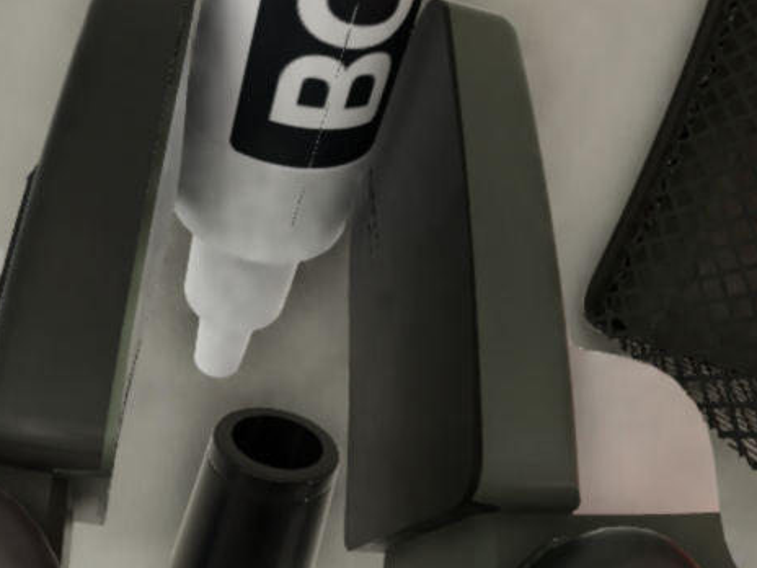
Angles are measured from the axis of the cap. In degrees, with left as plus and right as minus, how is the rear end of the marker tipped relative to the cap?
-3°

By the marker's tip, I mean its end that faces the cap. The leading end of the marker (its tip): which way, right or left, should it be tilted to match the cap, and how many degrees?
Right, 3°

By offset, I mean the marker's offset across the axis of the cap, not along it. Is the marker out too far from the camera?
Yes

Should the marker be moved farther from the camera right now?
No

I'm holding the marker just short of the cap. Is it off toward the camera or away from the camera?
It's off away from the camera.

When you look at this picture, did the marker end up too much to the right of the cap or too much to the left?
left

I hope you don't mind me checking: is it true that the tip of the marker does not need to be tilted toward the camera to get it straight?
No

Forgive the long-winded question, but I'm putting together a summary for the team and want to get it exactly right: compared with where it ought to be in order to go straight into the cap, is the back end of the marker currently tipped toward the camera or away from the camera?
Toward
